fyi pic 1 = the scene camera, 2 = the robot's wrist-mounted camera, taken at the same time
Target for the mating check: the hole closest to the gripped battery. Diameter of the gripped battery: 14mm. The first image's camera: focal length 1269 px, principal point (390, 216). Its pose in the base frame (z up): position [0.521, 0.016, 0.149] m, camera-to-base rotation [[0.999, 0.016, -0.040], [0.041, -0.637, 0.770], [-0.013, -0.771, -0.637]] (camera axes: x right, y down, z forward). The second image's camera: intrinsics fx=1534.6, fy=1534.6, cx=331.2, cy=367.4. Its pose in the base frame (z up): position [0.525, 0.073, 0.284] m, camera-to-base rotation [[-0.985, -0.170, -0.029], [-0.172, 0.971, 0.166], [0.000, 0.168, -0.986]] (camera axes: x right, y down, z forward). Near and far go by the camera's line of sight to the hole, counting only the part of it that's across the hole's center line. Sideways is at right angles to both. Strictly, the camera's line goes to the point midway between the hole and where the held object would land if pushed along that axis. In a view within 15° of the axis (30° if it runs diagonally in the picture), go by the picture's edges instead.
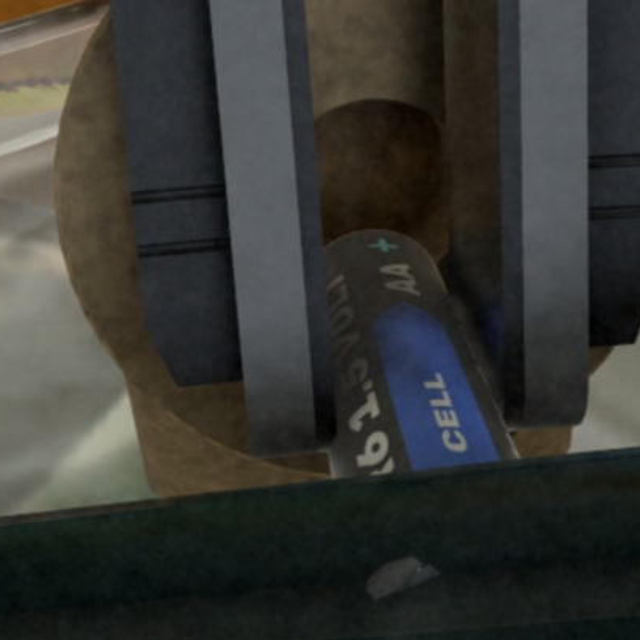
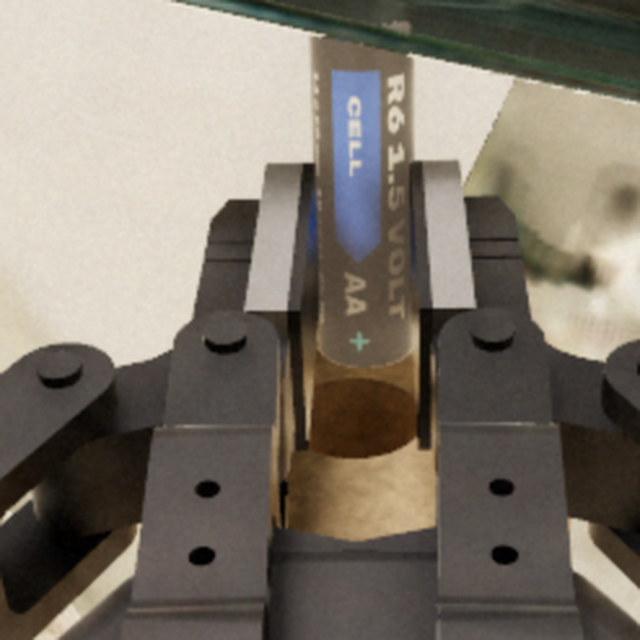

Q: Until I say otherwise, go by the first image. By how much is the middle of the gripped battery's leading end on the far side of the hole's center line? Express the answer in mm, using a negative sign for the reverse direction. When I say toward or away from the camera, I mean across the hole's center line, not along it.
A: 7.1
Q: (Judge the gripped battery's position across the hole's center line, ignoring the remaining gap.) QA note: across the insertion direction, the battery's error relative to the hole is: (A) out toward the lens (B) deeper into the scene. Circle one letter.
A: B
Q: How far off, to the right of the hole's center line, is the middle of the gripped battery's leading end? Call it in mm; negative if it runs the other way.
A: -4.1
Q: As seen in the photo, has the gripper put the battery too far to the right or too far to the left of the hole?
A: It has put it too far to the left.
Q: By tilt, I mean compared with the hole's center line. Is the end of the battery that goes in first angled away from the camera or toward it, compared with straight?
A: toward
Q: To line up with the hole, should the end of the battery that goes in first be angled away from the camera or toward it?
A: away
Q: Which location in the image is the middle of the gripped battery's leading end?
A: (369, 288)
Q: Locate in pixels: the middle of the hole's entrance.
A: (374, 195)
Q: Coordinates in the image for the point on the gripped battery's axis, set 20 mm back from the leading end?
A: (399, 389)
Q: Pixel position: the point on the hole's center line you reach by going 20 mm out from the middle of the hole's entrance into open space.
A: (401, 251)
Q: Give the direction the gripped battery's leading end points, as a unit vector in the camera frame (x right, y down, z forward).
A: [-0.14, -0.37, 0.92]
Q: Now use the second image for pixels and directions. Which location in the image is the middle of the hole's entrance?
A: (355, 417)
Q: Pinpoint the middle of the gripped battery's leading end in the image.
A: (366, 354)
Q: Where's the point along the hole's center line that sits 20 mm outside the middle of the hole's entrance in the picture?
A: (354, 297)
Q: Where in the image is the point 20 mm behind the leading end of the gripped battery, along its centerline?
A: (364, 226)
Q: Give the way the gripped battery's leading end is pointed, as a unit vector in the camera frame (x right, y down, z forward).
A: [0.02, 0.89, 0.45]
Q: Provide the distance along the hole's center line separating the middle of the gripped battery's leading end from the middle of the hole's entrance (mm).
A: 5.5
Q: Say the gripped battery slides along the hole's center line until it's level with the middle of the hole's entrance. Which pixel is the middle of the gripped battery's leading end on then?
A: (366, 385)
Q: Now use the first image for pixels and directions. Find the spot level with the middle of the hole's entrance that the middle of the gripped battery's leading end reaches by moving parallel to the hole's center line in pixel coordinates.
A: (363, 271)
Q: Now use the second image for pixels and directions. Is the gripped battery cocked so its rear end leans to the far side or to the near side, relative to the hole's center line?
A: Far side
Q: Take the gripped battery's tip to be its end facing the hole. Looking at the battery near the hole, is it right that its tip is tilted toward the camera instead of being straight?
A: Yes
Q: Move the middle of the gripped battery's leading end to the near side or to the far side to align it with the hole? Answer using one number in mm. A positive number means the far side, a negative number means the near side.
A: -8.0
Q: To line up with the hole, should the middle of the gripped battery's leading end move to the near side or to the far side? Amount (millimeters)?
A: 8.0 mm to the near side
